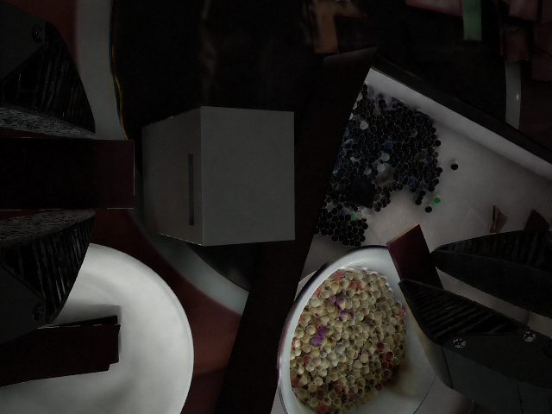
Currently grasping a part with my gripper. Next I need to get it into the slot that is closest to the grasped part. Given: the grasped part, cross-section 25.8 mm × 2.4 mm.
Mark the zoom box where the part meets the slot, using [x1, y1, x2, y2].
[0, 40, 330, 370]
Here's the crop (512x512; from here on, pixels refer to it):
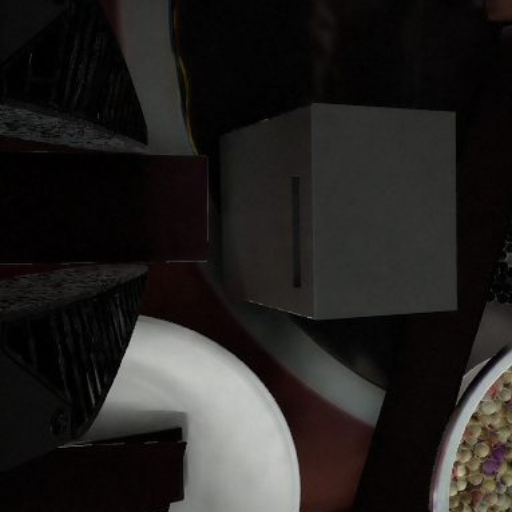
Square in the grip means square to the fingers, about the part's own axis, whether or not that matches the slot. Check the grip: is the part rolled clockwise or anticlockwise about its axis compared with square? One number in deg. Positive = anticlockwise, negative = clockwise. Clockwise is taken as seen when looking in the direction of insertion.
-1.8
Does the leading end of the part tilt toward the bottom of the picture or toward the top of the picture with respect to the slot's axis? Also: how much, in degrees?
down, 0.7°
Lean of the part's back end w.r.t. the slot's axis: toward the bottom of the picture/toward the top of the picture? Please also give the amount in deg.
up, 0.7°
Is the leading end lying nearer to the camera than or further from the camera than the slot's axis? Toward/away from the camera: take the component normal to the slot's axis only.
further
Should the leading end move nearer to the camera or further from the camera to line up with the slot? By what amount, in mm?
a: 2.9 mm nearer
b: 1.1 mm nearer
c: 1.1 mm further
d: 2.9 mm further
a
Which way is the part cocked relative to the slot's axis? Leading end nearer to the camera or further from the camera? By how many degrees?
nearer, 7.7°
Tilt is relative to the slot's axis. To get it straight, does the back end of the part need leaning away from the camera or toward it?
Toward the camera
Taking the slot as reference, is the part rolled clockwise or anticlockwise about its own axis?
clockwise
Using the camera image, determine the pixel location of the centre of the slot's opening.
(296, 232)
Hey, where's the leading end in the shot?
(208, 208)
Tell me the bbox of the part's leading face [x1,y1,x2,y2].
[207, 155, 208, 261]
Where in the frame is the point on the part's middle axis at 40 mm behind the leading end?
(27, 207)
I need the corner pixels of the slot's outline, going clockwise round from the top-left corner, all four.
(291, 176), (298, 175), (300, 289), (293, 287)
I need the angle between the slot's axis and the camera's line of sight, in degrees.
69.9°
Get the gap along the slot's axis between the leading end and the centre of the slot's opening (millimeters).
21.5 mm
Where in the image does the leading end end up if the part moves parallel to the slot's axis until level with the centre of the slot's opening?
(291, 208)
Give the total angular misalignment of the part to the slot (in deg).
7.7°
